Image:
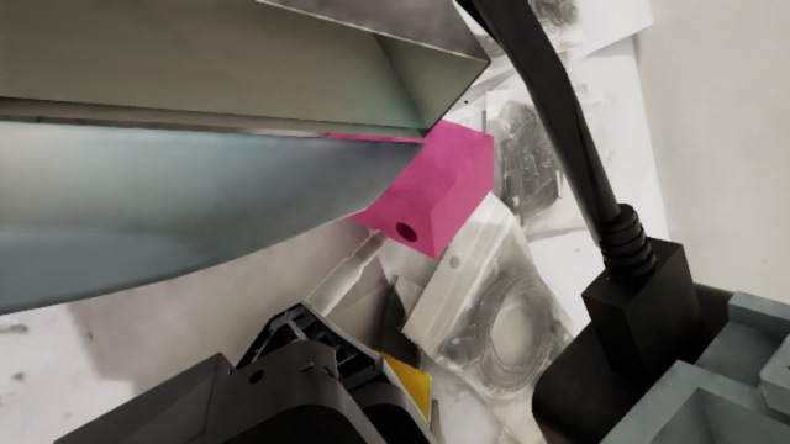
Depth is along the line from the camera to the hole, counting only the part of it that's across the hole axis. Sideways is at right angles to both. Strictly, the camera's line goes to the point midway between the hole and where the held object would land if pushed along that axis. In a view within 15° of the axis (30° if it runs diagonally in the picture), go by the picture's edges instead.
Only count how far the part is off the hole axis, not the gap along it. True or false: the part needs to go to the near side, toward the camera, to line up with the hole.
True

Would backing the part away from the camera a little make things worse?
Yes

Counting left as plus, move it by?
-5.9 mm
